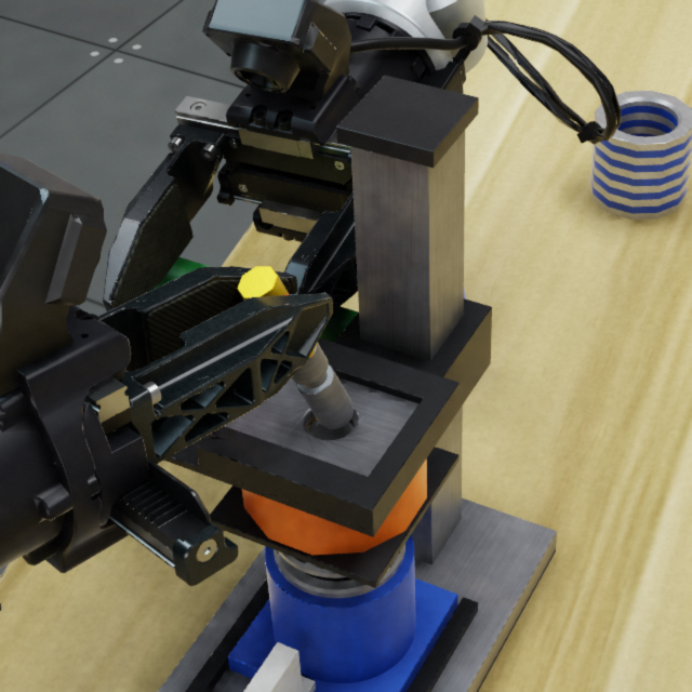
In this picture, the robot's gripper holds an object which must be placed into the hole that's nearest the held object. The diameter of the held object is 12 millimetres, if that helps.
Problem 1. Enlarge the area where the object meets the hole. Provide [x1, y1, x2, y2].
[230, 310, 390, 470]
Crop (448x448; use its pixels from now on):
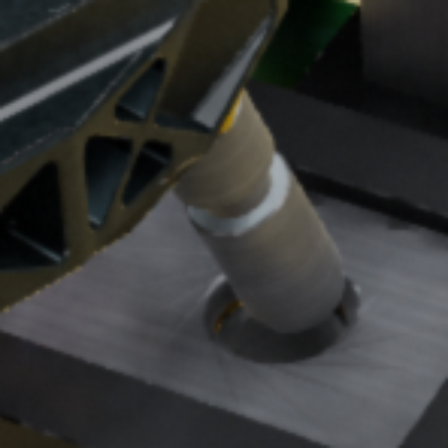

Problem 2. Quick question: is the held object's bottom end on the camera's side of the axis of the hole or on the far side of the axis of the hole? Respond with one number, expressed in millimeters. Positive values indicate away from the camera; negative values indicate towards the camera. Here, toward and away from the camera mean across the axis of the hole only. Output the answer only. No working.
-0.5

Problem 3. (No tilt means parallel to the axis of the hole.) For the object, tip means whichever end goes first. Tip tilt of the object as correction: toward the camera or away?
As correction, the tip should be tilted 9° toward the camera.

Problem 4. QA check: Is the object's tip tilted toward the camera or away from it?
The tip is tilted 9° away from the camera.

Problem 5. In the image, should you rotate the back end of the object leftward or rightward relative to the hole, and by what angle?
Rightward, 17°

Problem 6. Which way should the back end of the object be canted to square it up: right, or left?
It should be canted right.

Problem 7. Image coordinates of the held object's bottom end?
[300, 295]

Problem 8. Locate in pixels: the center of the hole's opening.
[279, 308]

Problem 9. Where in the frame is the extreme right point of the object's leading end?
[348, 282]

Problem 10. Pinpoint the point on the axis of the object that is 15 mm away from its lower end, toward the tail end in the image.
[253, 216]

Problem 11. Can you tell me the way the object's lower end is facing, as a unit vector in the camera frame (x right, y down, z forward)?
[0.33, 0.59, 0.73]

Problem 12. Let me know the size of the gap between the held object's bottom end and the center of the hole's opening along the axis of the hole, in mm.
2.3

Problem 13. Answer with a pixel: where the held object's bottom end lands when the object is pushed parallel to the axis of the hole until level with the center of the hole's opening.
[301, 310]

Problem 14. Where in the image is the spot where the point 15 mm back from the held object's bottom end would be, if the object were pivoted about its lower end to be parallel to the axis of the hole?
[294, 194]

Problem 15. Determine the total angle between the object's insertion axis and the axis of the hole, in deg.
20
